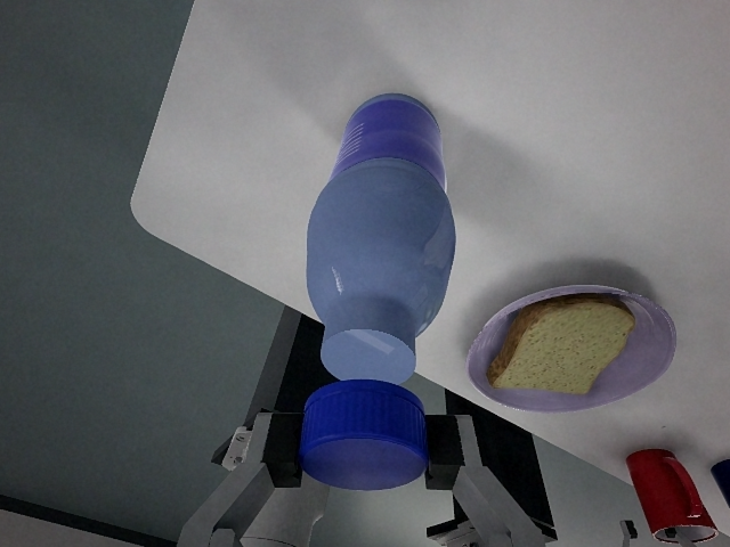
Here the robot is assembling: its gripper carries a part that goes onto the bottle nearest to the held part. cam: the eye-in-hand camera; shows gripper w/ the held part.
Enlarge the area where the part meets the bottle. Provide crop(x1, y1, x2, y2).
crop(270, 280, 460, 470)
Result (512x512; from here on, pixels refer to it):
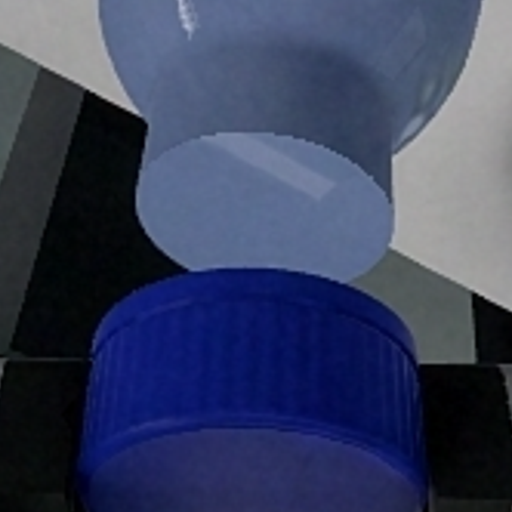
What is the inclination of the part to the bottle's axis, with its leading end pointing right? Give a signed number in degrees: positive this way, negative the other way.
-4
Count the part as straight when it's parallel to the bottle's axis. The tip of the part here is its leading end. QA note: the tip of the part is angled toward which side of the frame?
Left
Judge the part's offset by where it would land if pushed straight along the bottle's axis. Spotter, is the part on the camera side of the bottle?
No
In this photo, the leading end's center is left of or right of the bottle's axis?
Right
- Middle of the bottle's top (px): (263, 219)
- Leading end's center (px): (254, 358)
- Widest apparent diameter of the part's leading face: 324 px
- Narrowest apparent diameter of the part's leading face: 170 px
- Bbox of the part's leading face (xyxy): [94, 264, 417, 435]
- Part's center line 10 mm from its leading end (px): (252, 436)
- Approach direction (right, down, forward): [0.09, -0.65, 0.76]
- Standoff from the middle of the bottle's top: 16 mm
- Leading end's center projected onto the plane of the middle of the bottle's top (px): (265, 249)
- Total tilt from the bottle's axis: 4°
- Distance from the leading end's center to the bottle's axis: 7 mm
